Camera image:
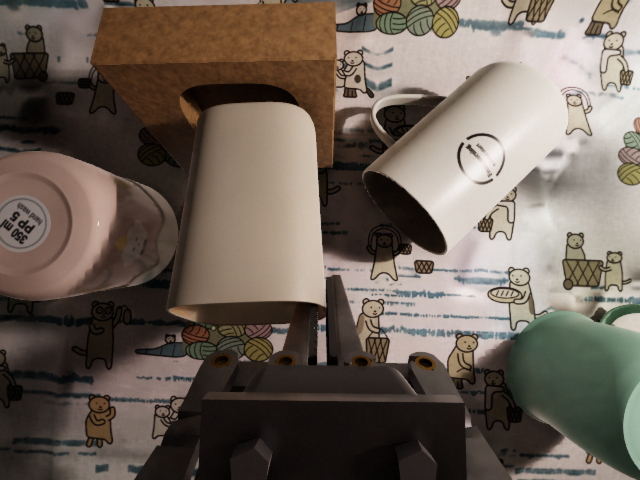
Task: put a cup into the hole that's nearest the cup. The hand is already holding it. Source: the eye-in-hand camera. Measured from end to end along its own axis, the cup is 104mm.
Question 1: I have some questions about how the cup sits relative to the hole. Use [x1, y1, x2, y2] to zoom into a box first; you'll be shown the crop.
[100, 0, 470, 370]
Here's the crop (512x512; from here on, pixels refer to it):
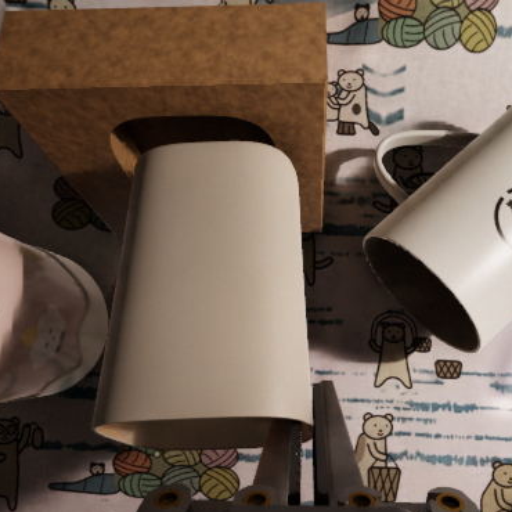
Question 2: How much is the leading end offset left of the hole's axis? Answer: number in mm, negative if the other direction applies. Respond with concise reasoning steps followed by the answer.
Leading end at (223, 196), hole at (203, 173)
Gap along the axis ≈ 10.9 mm
Pushed straight in, it lands at (224, 175)
Its miss has a component of 21.4 px right
Scale that way ≈ 2.31 px/mm
Offset = 21.4 / 2.31 = 9.3 mm
Answer: -9.3
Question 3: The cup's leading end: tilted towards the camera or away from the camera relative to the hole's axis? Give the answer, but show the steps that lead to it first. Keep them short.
If it were straight, the cup would be seen about 57° from end-on
It's seen about 51° from end-on
Its rear end leans 57 - 51 = 6° towards the camera, so its leading end points away from the camera
Answer: Away
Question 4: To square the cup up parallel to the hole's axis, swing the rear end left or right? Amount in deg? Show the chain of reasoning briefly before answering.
Leading end at (223, 196)
50 mm back along its center line: (219, 298)
If it were straight, that would be at (218, 303)
The difference has a component of 0.8 px right
At about 2.54 px/mm, that's 0.8 / 2.54 = 0.3 mm
Its rear end leans asin(0.3 / 50) = 0° that way
Answer: 0 degrees
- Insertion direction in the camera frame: [-0.01, -0.96, 0.29]
